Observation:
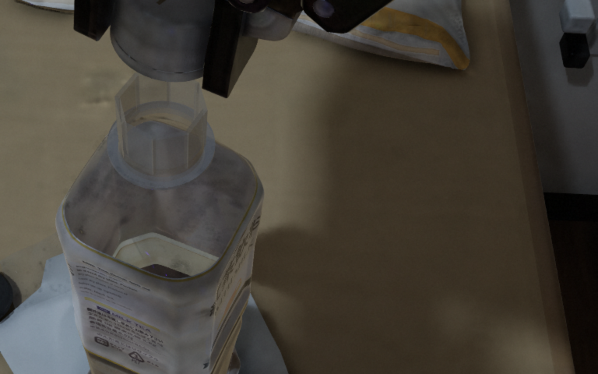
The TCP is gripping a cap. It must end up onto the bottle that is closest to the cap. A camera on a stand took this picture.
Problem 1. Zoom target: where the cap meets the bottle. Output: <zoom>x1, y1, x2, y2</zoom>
<zoom>50, 0, 300, 250</zoom>
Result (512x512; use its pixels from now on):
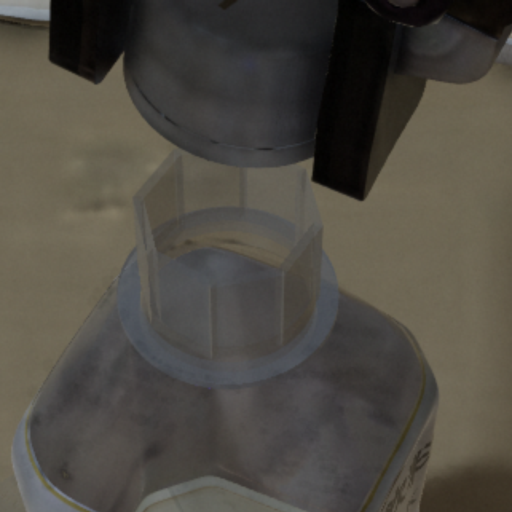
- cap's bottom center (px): (245, 73)
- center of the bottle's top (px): (228, 211)
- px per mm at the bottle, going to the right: 7.2
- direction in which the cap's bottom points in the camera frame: [-0.21, 0.53, 0.82]
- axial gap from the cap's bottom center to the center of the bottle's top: 22.3 mm
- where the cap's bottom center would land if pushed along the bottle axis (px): (245, 177)
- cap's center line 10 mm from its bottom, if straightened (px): (245, 22)
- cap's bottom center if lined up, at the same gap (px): (227, 108)

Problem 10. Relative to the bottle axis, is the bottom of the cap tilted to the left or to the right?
left

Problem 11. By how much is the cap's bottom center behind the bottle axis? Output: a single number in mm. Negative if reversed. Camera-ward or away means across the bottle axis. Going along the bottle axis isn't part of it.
6.1

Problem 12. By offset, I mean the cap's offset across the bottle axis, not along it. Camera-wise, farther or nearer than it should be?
Farther

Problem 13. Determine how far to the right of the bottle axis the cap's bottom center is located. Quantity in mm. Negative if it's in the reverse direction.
2.4

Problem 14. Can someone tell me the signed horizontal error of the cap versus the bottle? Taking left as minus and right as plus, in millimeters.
+2.4 mm
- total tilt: 6°
